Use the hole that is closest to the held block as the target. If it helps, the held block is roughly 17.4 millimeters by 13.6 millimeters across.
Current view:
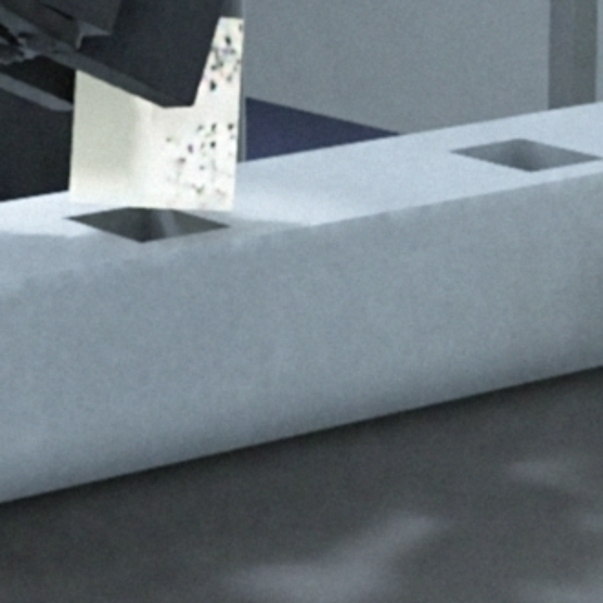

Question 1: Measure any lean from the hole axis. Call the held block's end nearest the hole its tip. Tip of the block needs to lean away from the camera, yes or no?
Yes

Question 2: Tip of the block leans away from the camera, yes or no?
No

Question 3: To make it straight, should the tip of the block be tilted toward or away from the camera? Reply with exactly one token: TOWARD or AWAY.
AWAY

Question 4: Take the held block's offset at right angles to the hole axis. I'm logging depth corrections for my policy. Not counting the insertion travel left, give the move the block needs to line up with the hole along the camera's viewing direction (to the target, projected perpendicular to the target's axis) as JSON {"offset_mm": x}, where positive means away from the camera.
{"offset_mm": 1.6}

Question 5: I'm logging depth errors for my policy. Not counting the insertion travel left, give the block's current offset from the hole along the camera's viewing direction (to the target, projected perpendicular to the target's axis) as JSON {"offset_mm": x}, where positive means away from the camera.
{"offset_mm": -1.6}

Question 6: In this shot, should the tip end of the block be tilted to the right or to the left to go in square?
It should be tilted to the right.

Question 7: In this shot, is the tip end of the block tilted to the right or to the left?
It's tilted to the left.

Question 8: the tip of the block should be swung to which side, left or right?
right
